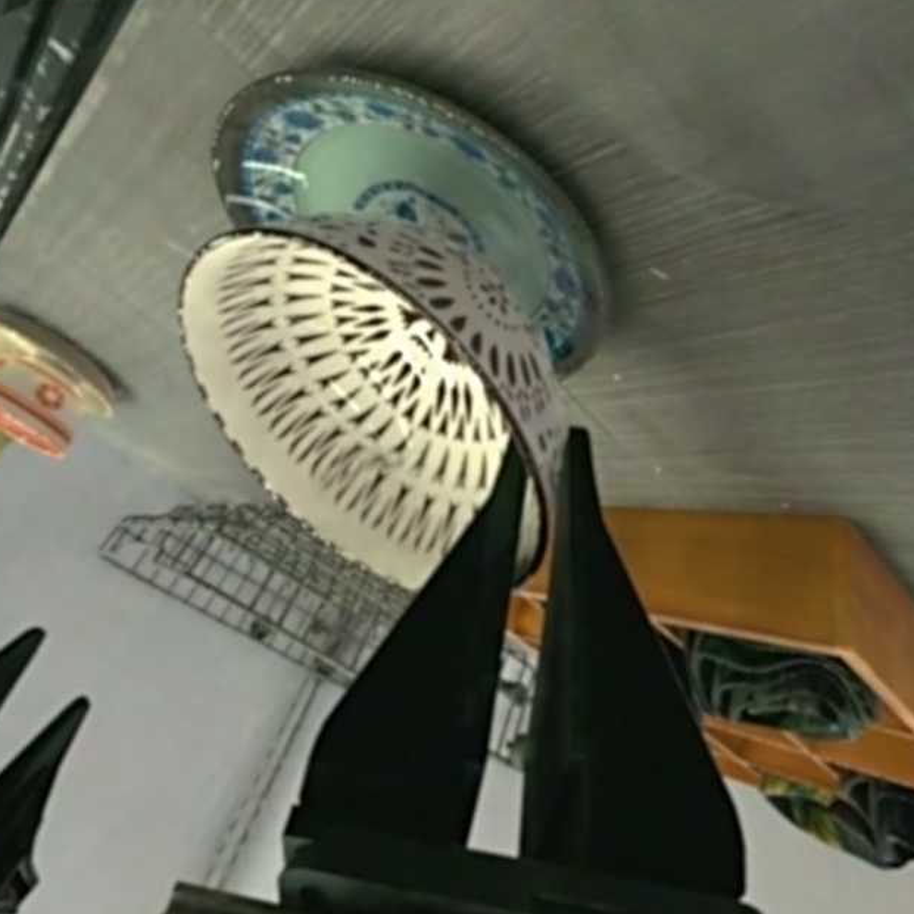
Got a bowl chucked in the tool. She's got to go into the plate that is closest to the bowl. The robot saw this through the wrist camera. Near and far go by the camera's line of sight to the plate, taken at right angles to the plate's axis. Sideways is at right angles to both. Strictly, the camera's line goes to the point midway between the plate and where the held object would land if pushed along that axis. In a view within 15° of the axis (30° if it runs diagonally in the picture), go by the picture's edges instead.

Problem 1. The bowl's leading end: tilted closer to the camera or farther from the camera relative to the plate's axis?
farther
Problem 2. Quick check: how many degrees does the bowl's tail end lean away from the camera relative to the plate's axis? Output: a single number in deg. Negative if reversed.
-10
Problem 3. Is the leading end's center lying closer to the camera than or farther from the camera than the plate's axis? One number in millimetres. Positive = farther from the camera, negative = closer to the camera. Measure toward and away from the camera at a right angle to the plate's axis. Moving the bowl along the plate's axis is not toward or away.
-13.4
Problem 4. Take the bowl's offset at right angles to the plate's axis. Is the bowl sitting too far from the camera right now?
No
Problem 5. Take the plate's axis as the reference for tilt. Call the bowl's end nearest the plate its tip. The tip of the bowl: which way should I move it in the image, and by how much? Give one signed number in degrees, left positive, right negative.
12°
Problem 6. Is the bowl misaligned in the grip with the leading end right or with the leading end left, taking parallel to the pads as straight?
right
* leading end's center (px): (465, 303)
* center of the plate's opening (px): (398, 264)
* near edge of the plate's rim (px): (465, 130)
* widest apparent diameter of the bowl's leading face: 143 px
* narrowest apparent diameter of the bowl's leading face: 98 px
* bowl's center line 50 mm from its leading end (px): (366, 406)
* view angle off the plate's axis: 58°
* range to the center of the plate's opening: 21.2 cm
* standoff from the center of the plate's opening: 8.0 mm
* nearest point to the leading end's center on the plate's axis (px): (387, 281)
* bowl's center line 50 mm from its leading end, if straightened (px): (390, 441)
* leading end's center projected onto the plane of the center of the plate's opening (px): (474, 285)
